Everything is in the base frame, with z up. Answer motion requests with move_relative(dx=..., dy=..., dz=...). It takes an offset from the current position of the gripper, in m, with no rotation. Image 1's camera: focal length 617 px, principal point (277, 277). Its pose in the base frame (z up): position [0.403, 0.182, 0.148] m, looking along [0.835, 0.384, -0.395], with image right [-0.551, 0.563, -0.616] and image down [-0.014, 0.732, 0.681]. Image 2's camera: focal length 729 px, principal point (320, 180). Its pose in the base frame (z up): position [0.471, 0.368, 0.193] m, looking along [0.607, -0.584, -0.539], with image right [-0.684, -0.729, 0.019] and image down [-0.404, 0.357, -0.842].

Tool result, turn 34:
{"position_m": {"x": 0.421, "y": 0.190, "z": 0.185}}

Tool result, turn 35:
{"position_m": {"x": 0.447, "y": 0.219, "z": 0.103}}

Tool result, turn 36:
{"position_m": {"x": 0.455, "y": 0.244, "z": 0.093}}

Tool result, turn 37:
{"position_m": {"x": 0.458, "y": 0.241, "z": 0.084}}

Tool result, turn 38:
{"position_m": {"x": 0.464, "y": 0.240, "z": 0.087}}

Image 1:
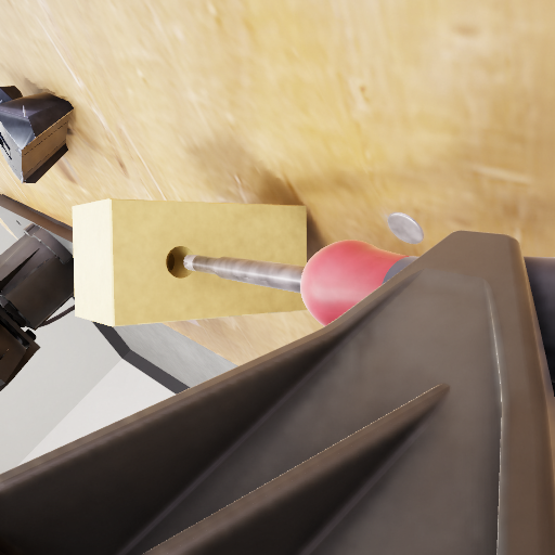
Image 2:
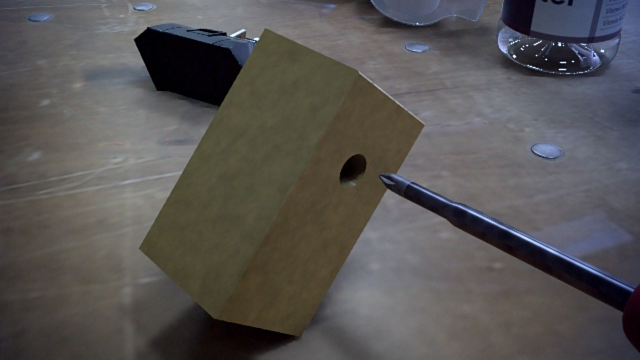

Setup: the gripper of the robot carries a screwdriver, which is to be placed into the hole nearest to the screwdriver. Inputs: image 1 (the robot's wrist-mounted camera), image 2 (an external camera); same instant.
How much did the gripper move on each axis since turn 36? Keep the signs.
{"x": 0.009, "y": -0.004, "z": -0.006}
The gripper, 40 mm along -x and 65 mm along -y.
move_relative(dx=-0.040, dy=-0.065, dz=0.000)
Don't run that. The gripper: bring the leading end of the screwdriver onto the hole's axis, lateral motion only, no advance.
move_relative(dx=0.000, dy=0.002, dz=-0.002)
